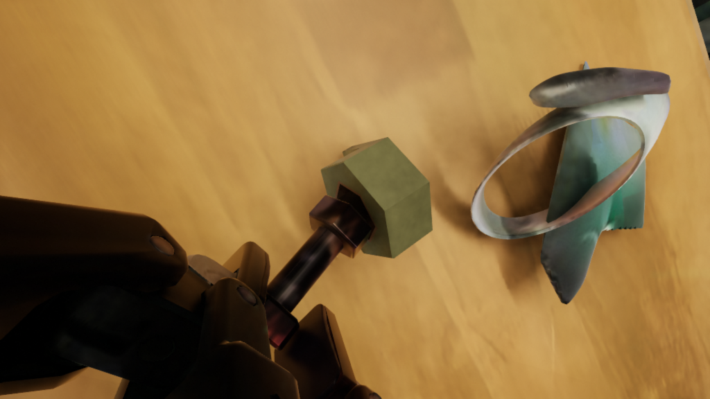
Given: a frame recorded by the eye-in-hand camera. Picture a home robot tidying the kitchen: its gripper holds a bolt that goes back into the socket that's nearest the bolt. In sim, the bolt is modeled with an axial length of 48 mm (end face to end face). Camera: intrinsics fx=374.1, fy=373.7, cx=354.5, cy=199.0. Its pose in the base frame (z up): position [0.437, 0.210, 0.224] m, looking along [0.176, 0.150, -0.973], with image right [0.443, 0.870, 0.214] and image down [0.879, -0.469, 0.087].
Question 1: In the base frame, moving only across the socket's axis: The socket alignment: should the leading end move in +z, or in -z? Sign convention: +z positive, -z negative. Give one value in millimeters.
-4
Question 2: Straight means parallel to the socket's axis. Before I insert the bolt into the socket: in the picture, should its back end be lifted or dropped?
Lifted
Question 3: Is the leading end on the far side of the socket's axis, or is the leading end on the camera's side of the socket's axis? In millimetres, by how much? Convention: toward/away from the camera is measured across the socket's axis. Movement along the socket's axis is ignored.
Camera's side, 4 mm
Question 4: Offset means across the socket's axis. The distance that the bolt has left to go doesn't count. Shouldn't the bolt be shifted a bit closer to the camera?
No
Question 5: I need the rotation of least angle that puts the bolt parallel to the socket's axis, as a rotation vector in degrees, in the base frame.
[4, -4, -16]
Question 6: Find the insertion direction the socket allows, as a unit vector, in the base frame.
[0.00, 0.96, -0.27]
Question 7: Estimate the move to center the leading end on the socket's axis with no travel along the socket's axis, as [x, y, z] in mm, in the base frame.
[0.8, -1.0, -3.5]
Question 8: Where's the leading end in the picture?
(349, 215)
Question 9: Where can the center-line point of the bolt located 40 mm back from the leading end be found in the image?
(271, 307)
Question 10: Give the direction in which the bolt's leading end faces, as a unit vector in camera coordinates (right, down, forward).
[0.60, -0.70, 0.40]
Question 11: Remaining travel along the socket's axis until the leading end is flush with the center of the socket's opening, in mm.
4 mm
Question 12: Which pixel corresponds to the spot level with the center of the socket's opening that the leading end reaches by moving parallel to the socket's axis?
(358, 210)
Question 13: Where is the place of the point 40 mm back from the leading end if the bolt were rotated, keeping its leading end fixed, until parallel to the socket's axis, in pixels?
(247, 279)
